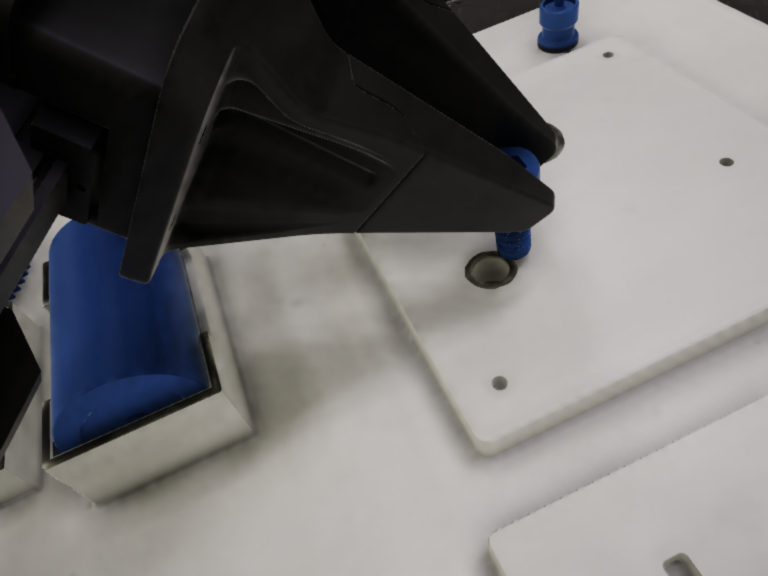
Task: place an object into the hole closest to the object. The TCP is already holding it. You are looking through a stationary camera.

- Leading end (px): [513, 247]
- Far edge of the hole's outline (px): [490, 255]
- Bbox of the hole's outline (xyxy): [472, 255, 509, 283]
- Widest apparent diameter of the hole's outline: 37 px
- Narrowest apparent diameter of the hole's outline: 28 px
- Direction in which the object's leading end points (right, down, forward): [0.22, 0.54, 0.81]
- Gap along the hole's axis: 2.3 mm
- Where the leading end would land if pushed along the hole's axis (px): [514, 253]

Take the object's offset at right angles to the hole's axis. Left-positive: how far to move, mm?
5.8 mm

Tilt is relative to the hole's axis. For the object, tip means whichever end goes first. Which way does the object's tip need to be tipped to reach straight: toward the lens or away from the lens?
Toward the lens, by 6°.

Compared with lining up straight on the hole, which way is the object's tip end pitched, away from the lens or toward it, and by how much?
Away from the lens, 6°

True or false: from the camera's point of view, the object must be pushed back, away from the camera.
False

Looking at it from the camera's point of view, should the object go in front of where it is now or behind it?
front
